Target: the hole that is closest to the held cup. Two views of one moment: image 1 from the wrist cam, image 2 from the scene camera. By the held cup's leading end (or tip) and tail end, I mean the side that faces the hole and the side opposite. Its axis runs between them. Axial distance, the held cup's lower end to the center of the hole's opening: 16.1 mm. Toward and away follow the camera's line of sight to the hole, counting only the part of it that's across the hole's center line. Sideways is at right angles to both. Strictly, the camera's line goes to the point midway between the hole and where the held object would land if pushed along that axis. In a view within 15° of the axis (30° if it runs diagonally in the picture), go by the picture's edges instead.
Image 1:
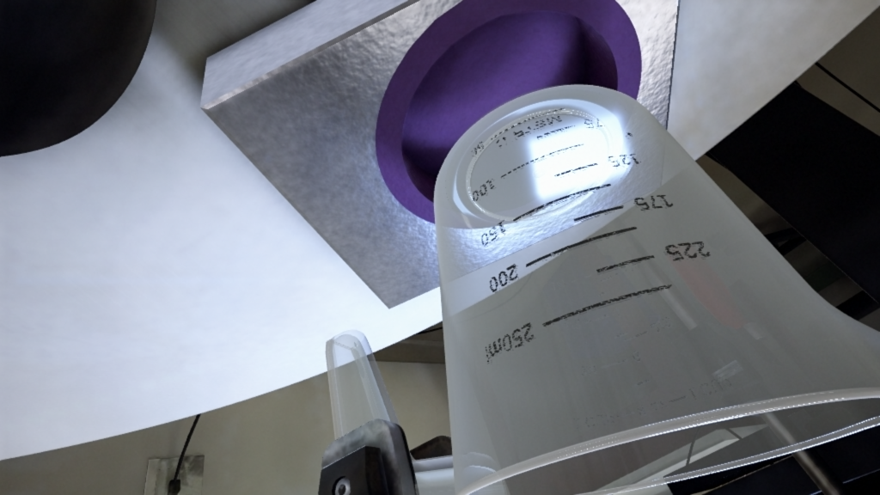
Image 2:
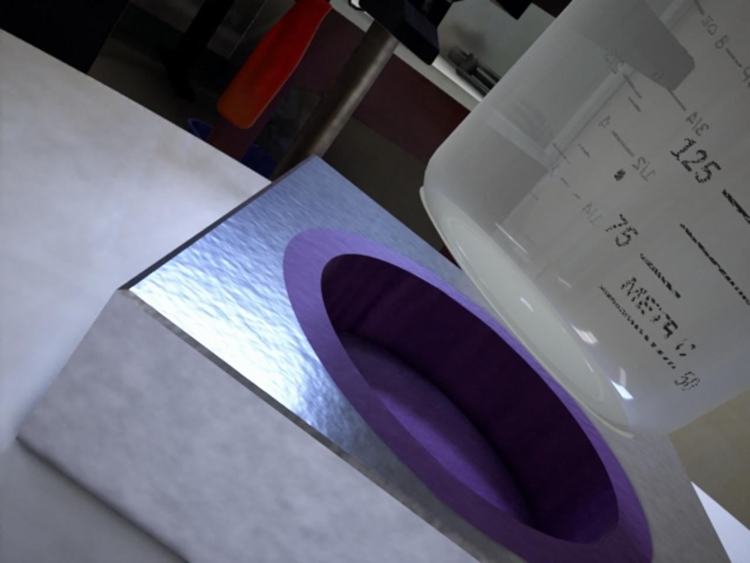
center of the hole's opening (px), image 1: (511, 131)
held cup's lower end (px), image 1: (538, 170)
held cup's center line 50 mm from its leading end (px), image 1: (594, 311)
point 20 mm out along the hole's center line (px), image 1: (536, 168)
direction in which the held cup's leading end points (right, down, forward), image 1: [-0.15, -0.79, 0.59]
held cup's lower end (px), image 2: (522, 308)
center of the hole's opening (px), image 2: (474, 380)
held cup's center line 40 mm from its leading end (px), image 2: (693, 170)
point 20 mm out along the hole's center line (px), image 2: (543, 308)
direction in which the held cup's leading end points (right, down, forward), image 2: [-0.72, 0.64, 0.28]
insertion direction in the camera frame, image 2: [-0.61, 0.73, 0.32]
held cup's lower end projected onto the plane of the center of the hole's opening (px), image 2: (468, 365)
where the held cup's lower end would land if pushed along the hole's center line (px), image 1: (518, 141)

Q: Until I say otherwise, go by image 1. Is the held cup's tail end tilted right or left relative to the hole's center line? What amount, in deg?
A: left, 9 degrees

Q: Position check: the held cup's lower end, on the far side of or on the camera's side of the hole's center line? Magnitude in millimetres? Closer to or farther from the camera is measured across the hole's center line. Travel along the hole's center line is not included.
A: far side, 5.6 mm

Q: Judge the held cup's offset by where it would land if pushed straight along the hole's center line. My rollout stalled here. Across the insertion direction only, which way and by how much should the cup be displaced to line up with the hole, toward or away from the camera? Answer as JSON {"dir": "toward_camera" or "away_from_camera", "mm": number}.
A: {"dir": "toward_camera", "mm": 5.6}
